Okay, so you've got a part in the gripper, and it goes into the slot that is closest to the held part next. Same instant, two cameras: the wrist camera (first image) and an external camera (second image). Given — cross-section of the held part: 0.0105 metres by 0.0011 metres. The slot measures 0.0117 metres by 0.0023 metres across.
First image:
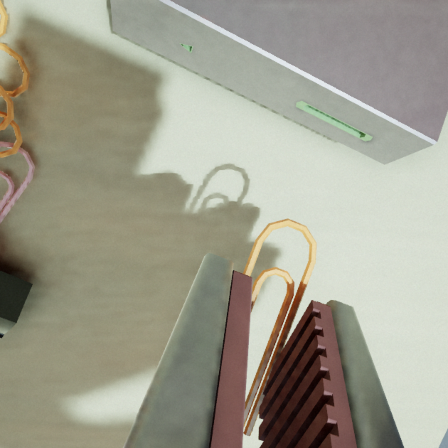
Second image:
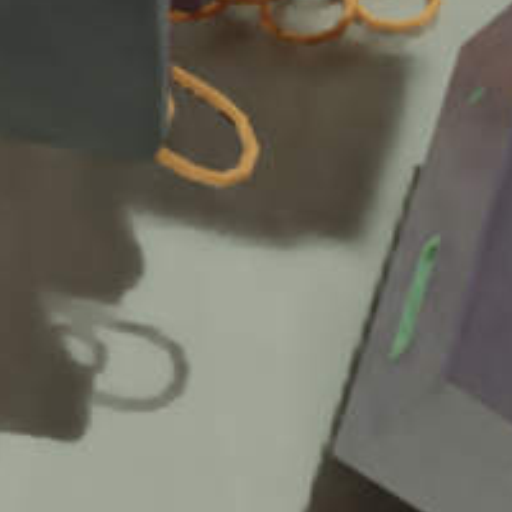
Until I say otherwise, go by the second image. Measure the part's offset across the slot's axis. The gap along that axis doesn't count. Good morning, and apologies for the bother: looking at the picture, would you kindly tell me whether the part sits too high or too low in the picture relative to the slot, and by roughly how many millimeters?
Too high, by 1.5 mm
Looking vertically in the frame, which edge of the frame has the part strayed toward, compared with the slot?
The top edge
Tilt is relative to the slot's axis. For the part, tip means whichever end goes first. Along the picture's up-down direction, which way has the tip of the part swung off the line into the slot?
Upward
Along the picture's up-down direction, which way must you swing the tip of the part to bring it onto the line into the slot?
Downward
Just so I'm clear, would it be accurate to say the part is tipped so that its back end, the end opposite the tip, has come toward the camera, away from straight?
No
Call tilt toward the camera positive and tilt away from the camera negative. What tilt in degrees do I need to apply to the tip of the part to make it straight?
-3°
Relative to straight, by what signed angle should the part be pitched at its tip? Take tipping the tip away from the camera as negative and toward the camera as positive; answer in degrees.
-3°
